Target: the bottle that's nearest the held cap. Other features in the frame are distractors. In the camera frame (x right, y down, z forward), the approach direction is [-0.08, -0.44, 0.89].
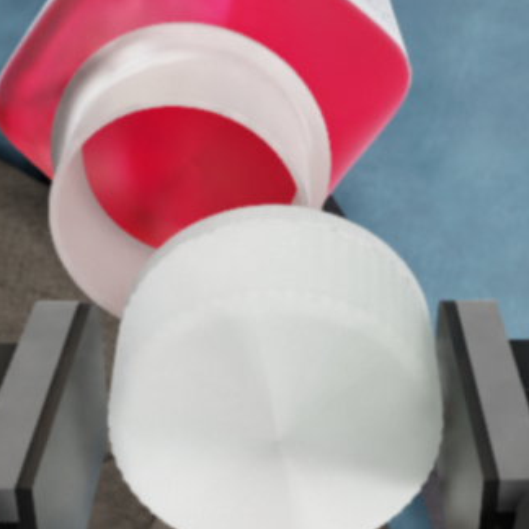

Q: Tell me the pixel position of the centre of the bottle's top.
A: [181, 223]
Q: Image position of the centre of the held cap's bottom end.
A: [278, 340]
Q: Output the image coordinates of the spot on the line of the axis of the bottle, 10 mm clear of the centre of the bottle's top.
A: [174, 258]
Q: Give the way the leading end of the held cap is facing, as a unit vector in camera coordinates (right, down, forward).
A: [-0.08, -0.50, 0.86]
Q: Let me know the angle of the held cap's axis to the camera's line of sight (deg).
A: 35.3°
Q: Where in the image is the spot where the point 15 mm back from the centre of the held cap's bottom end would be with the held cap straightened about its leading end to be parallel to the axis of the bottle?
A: [277, 405]
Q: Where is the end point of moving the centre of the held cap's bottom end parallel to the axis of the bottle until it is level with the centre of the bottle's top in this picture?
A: [279, 311]
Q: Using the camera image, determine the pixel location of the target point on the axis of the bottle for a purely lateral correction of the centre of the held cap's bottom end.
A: [176, 248]
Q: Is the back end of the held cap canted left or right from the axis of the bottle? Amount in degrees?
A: Right, 0.5°
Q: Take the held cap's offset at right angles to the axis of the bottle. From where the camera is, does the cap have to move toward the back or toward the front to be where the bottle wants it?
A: front
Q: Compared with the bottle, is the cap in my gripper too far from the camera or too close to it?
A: It's too far from the camera.
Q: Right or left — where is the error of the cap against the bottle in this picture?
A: Right
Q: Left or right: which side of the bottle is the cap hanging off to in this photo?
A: right
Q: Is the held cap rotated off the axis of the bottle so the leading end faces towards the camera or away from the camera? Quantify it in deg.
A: Towards, 3.8°
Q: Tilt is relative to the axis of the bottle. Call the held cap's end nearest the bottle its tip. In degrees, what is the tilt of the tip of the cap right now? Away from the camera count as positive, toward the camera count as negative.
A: -3.8°
